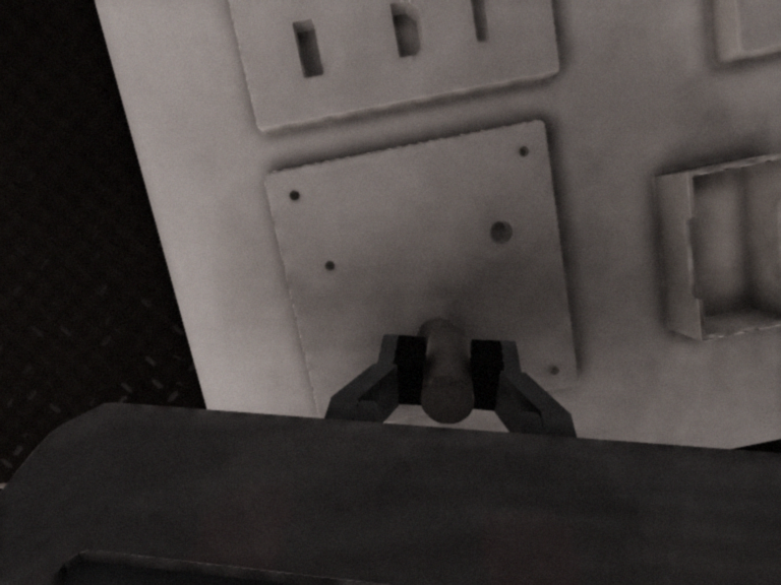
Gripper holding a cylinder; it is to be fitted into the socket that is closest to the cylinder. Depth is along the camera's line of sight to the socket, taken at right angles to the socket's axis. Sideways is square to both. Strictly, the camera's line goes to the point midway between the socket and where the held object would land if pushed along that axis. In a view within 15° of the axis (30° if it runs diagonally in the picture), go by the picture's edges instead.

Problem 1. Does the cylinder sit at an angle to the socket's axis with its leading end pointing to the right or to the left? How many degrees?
right, 11 degrees
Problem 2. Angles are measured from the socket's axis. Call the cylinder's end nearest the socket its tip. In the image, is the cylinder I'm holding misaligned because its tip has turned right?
Yes
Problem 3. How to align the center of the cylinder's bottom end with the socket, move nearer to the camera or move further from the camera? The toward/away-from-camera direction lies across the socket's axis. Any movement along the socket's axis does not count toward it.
nearer
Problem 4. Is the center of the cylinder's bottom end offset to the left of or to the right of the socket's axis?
right
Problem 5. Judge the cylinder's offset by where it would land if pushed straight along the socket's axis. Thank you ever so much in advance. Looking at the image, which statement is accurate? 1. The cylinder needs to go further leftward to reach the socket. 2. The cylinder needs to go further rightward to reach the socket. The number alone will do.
1
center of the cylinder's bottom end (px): (448, 342)
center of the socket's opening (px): (438, 337)
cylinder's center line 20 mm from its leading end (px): (447, 362)
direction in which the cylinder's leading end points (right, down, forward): [0.12, -0.25, 0.96]
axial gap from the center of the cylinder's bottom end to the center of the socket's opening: 5 mm
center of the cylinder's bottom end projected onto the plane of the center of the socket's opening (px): (445, 338)
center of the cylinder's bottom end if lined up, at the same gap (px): (440, 341)
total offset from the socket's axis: 3 mm
